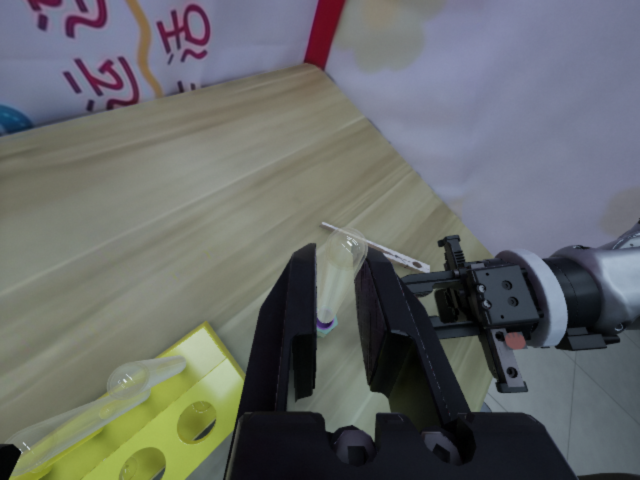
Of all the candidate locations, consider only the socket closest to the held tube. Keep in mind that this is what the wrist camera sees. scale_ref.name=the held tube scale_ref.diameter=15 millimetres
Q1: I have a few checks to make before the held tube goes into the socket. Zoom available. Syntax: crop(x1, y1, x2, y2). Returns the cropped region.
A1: crop(270, 260, 370, 360)
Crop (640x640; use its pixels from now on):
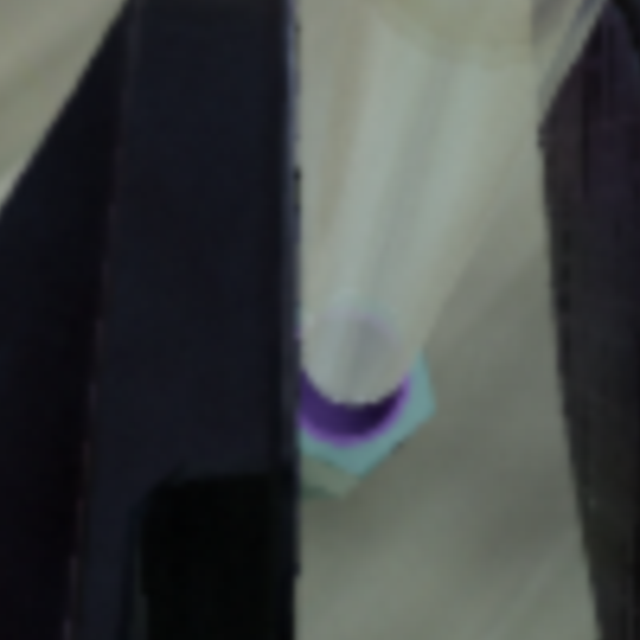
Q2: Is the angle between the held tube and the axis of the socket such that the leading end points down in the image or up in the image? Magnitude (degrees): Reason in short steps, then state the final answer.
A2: Leading end at [356, 345]
50 mm back along its center line: [378, 274]
If it were straight, that would be at [383, 281]
The difference has a component of 7.5 px up in the image
At about 9.87 px/mm, that's 7.5 / 9.87 = 0.8 mm
Its back end leans asin(0.8 / 50) = 1° that way, so its leading end points down in the image
=> Down, 1°
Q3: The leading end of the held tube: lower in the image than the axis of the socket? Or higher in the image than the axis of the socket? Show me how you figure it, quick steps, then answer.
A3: Leading end at [356, 345], socket at [345, 376]
Gap along the axis ≈ 18.1 mm
Pushed straight in, it lands at [348, 362]
Its miss has a component of 13.3 px up in the image
Scale that way ≈ 7.34 px/mm
Offset = 13.3 / 7.34 = 1.8 mm
=> Higher
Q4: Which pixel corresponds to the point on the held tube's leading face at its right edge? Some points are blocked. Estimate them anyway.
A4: [412, 346]
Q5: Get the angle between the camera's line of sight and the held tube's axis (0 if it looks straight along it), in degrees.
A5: 9°
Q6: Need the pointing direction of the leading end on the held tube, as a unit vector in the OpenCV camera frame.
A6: [-0.03, 0.42, 0.91]
